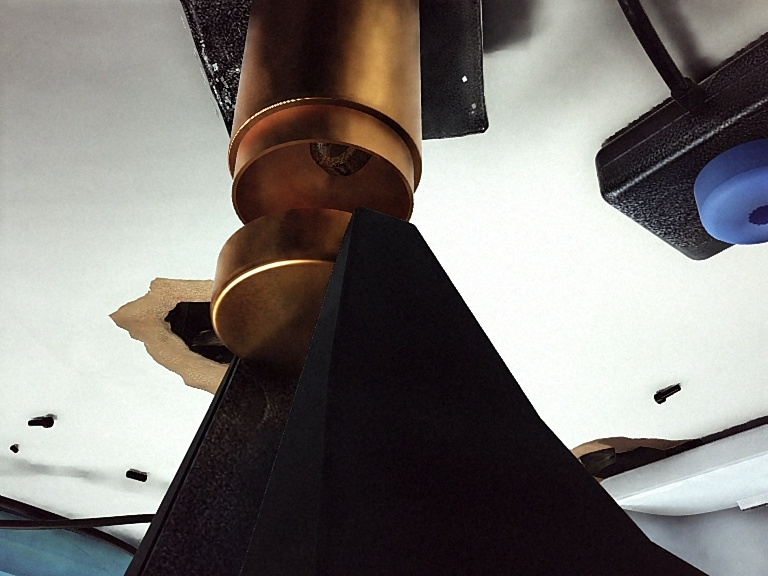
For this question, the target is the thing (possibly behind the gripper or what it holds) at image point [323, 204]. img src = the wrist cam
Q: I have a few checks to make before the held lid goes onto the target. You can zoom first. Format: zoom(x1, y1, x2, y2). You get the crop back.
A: zoom(120, 90, 490, 460)
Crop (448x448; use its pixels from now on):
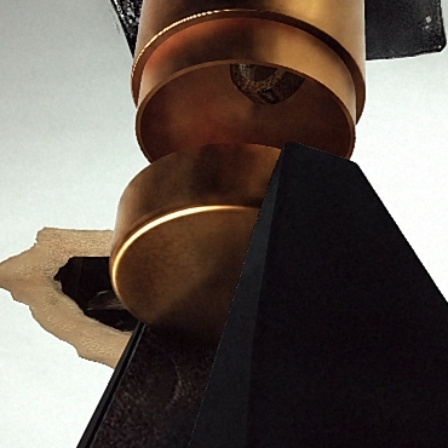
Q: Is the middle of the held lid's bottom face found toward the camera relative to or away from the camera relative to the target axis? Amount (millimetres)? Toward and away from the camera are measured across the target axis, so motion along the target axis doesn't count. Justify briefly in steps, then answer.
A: Leading end at x=239, y=225, target at x=245, y=138
Gap along the axis ≈ 10.2 mm
Pushed straight on, it lands at x=243, y=167
Its miss has a component of 29.8 px away from the camera
Scale that way ≈ 4.51 px/mm
Offset = 29.8 / 4.51 = 6.6 mm
=> 6.6 mm away
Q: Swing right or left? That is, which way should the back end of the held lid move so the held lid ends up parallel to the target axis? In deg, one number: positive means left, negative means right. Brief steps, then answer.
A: Leading end at x=239, y=225
10 mm back along its center line: x=236, y=284
If it were straight, that would be at x=235, y=287
The difference has a component of 0.3 px right
At about 7.6 px/mm, that's 0.3 / 7.6 = 0.0 mm
Its back end leans asin(0.0 / 10) = 0° that way
=> 0
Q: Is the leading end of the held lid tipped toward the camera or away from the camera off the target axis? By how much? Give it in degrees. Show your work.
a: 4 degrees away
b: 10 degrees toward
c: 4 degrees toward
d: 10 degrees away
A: If it were straight, the held lid would be seen about 55° from end-on
It's seen about 51° from end-on
Its back end leans 55 - 51 = 4° toward the camera, so its leading end points away from the camera
=> a
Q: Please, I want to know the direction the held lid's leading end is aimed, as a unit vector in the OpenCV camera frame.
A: [0.00, -0.78, 0.62]
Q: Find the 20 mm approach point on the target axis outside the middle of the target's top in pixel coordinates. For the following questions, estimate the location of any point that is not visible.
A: x=237, y=258
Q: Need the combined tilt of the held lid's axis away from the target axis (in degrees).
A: 4
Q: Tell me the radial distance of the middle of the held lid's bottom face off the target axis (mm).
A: 6.6
